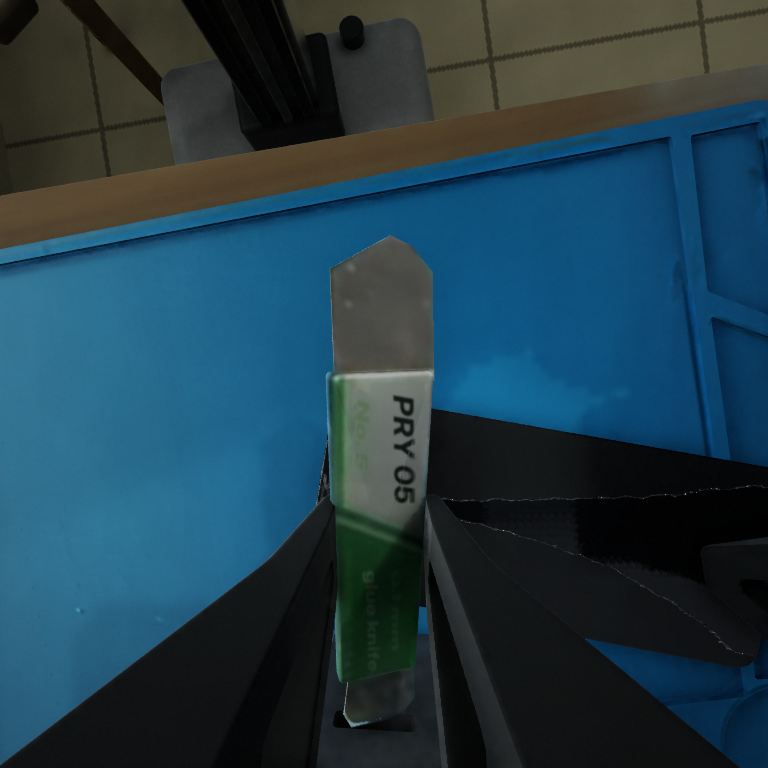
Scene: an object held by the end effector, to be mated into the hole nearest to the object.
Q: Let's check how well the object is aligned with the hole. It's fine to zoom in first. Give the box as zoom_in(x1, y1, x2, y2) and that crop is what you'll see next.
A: zoom_in(170, 350, 580, 760)
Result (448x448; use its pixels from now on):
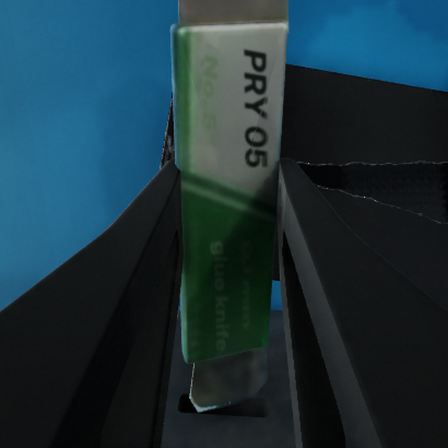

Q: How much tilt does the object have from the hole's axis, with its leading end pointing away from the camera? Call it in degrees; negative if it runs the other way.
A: 14

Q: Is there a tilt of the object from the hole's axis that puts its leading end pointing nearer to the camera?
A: No

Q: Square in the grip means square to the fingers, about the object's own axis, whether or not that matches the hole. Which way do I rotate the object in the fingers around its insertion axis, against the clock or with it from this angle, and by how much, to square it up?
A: With the clock, 19°

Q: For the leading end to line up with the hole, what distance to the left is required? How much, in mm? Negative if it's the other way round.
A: 0.4

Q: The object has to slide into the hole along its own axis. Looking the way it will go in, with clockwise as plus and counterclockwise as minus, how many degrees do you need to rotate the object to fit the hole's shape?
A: +22°

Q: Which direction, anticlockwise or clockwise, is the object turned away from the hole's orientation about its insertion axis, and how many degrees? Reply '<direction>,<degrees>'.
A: anticlockwise,22

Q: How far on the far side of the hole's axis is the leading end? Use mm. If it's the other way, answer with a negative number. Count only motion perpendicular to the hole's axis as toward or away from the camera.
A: -1.8

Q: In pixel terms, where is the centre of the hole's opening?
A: [225, 405]

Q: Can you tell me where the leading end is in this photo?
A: [226, 407]

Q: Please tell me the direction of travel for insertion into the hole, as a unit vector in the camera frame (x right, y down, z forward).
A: [-0.02, 1.00, 0.05]

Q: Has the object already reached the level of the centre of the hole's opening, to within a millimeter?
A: Yes

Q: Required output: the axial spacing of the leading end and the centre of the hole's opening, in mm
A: 1.0

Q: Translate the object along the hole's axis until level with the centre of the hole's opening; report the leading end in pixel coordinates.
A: [226, 410]

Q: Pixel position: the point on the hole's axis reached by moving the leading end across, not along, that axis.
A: [225, 401]
